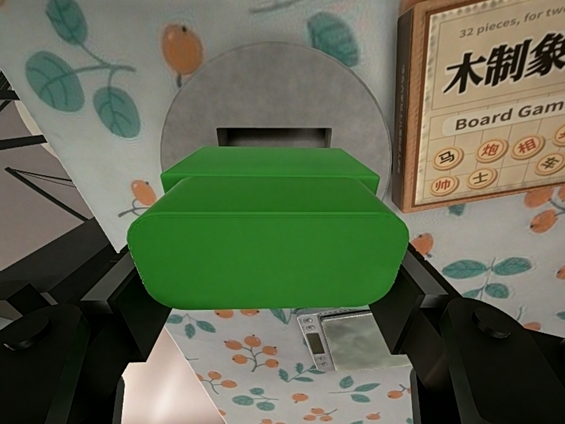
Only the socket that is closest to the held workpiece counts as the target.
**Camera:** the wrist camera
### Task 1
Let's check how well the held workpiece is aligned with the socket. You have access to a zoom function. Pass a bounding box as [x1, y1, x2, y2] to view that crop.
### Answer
[120, 50, 430, 360]
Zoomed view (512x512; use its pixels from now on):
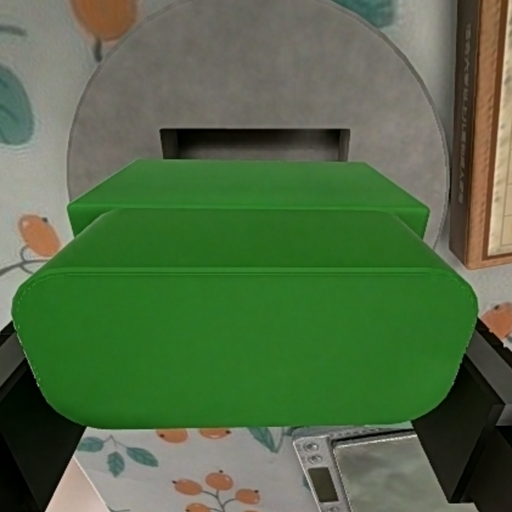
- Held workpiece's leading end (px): (252, 264)
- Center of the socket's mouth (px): (256, 220)
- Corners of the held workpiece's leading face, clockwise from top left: (134, 158), (368, 161), (340, 342), (163, 344)
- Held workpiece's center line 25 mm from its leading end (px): (252, 312)
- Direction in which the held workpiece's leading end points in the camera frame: [-0.04, -0.47, 0.88]
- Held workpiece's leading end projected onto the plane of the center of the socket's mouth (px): (258, 229)
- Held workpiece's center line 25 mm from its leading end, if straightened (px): (245, 311)

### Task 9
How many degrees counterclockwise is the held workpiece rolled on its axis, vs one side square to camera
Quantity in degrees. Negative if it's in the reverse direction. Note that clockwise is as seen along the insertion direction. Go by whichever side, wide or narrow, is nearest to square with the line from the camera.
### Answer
0

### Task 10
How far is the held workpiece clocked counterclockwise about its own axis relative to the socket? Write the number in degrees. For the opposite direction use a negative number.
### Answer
-1

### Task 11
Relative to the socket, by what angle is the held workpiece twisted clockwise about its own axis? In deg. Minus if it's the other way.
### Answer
1

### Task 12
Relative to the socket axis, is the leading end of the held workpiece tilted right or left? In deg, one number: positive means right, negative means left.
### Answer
-4

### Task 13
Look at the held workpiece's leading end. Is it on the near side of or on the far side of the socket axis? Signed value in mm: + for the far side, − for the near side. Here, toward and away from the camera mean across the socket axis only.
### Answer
3.6

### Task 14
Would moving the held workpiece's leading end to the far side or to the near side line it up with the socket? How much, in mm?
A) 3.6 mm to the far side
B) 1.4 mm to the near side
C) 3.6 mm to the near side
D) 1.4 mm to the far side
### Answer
C

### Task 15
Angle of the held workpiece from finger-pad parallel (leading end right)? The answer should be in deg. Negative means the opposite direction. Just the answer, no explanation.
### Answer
0
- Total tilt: 4°
